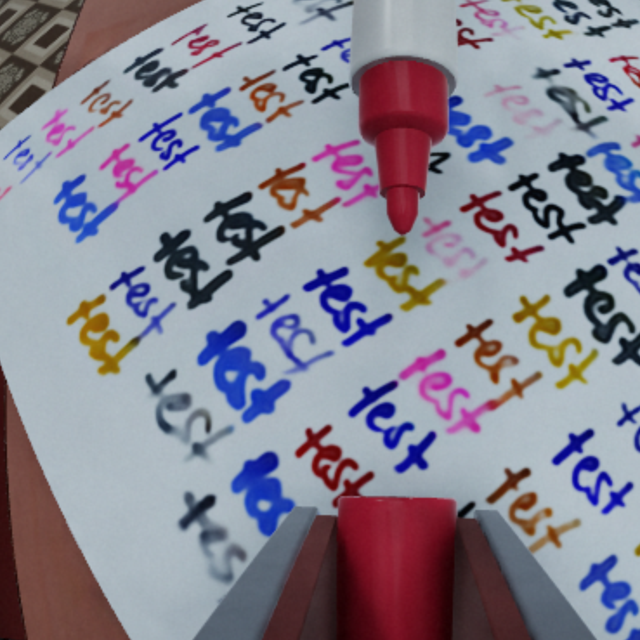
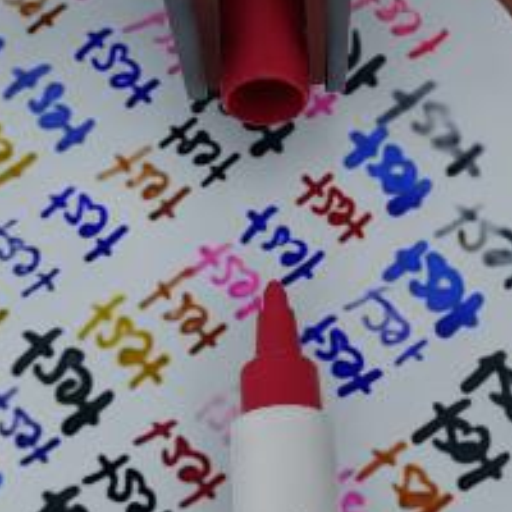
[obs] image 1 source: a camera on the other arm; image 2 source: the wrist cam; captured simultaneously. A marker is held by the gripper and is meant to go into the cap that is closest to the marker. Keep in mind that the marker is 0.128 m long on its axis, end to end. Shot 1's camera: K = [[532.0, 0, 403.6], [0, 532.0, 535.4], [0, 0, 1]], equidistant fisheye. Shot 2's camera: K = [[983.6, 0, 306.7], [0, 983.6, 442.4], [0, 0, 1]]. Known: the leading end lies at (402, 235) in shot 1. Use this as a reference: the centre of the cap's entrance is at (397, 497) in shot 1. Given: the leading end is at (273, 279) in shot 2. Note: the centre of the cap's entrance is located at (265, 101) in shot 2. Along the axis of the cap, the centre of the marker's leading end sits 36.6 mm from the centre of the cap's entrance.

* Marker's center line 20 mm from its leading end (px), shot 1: (403, 118)
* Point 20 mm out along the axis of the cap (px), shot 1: (400, 354)
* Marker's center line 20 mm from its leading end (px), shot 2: (280, 386)
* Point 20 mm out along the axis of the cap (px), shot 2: (270, 201)
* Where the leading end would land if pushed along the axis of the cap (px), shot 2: (265, 88)
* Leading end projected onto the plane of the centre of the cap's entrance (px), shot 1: (396, 497)
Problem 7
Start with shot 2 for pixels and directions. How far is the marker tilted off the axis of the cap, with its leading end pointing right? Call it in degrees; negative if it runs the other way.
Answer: -1
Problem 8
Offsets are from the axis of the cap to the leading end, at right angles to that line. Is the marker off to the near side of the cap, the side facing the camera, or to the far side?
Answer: near
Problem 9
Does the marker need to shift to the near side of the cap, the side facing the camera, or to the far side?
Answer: far
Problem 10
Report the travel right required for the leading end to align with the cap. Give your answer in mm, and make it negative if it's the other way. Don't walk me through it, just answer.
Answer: 0.0
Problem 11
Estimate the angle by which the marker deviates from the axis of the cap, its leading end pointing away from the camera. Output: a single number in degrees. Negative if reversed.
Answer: 8
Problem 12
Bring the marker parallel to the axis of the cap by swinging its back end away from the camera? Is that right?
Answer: Yes
